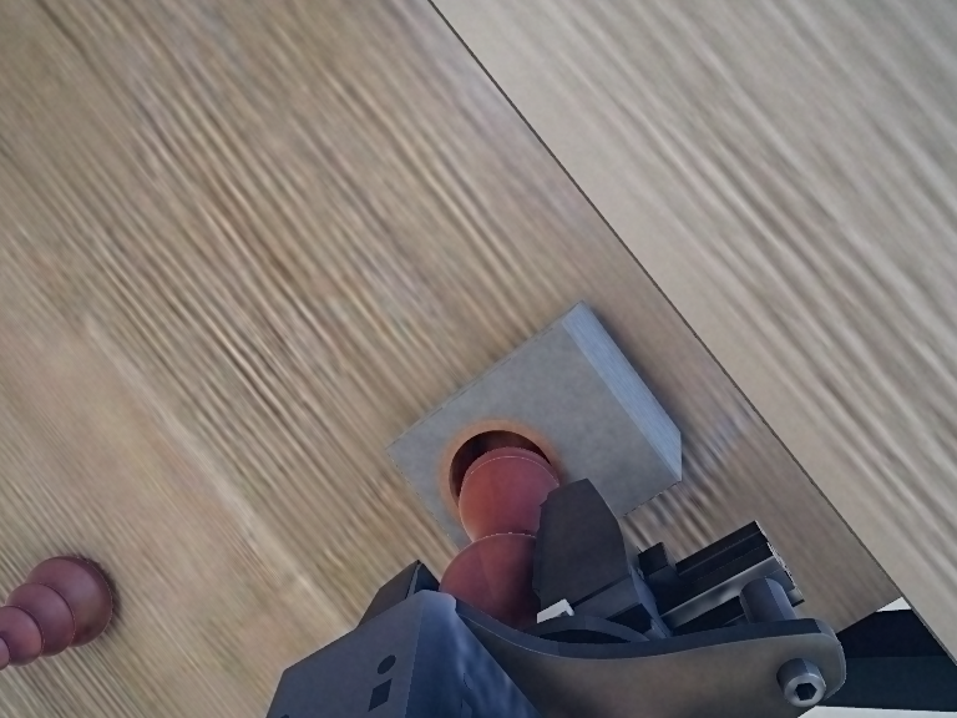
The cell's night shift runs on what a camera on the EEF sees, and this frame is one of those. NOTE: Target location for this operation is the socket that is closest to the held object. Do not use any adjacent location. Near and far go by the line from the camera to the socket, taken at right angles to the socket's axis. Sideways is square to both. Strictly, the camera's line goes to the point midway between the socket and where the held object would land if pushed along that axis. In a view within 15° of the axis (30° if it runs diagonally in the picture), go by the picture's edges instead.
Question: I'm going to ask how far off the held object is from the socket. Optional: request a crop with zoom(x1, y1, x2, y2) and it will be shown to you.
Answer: zoom(320, 388, 650, 718)
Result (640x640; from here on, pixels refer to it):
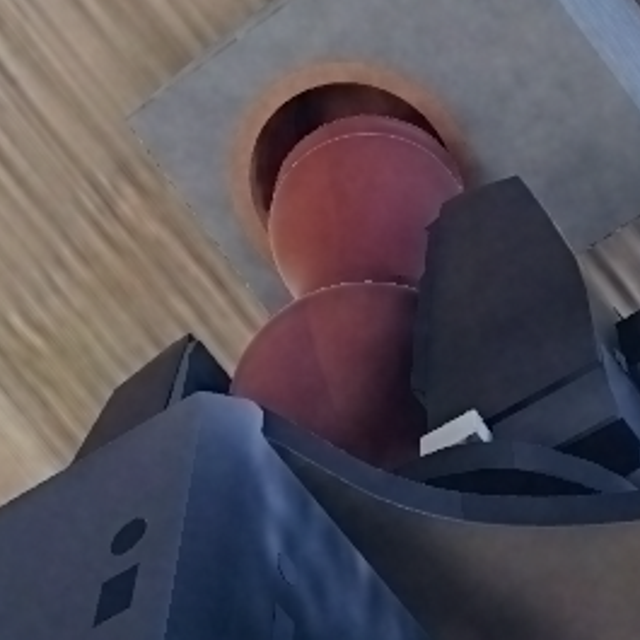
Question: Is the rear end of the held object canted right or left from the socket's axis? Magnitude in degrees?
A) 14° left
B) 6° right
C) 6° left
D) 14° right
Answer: D
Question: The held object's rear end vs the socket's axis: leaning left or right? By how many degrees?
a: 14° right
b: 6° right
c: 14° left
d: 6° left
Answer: a
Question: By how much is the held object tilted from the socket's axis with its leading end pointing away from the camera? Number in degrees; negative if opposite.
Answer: -2
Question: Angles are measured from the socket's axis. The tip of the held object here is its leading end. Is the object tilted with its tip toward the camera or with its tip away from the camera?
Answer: It's tilted 2° with its tip toward the camera.
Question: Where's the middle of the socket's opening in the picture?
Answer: (350, 184)
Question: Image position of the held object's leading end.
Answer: (368, 198)
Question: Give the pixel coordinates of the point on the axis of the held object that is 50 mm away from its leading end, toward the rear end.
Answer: (372, 436)
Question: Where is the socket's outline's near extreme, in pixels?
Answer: (402, 98)
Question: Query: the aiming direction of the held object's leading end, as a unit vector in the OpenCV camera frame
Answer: [0.03, -0.33, 0.94]
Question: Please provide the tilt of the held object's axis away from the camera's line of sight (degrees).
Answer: 28°
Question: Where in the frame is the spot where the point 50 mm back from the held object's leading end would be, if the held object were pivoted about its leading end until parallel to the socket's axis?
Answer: (273, 363)
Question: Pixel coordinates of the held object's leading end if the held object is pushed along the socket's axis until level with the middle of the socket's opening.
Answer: (375, 187)
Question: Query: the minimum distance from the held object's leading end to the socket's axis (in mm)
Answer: 3.3 mm
